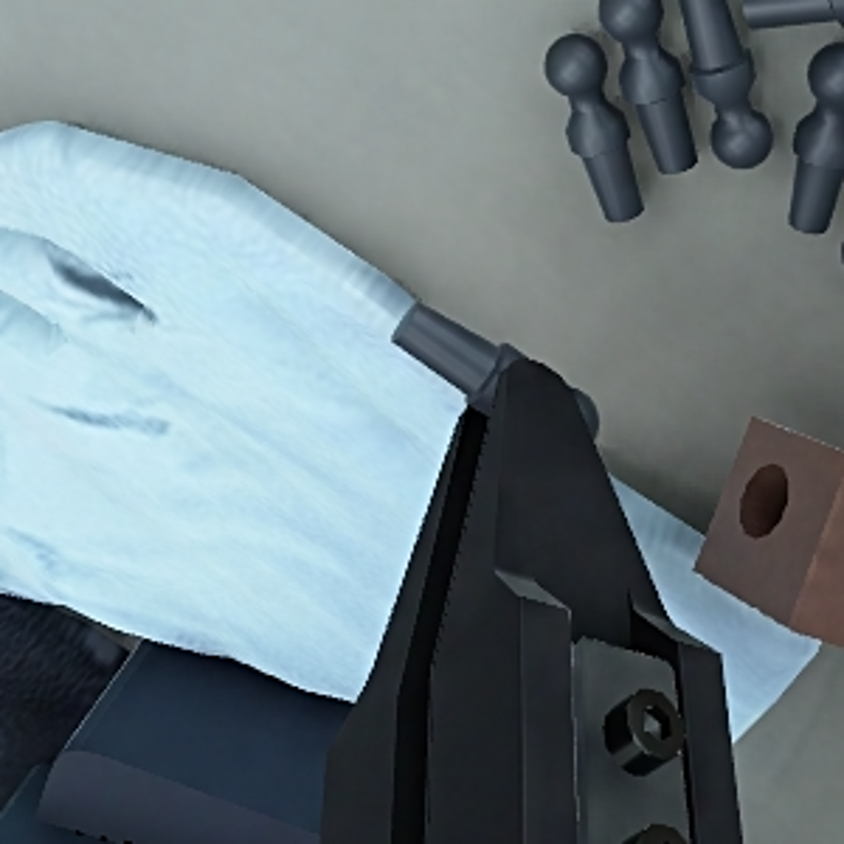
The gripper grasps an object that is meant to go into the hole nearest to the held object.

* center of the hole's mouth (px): (763, 500)
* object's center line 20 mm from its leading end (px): (430, 338)
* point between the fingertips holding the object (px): (515, 368)
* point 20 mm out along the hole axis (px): (613, 445)
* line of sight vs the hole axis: 54°
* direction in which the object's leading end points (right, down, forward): [0.78, 0.56, 0.29]
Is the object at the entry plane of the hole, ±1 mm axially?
no
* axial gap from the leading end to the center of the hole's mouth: 21.0 mm
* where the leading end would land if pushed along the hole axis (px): (751, 498)
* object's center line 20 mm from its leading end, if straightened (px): (421, 377)
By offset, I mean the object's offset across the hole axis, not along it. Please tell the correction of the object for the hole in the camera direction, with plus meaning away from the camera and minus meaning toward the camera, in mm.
-2.4 mm
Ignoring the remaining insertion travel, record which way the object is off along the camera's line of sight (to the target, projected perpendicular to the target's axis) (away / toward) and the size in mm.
Away, 2.4 mm
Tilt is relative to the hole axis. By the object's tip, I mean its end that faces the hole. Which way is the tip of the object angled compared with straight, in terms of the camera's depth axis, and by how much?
Toward the camera, 10°
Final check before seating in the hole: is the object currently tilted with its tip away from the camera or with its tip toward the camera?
It is tilted with its tip 10° toward the camera.
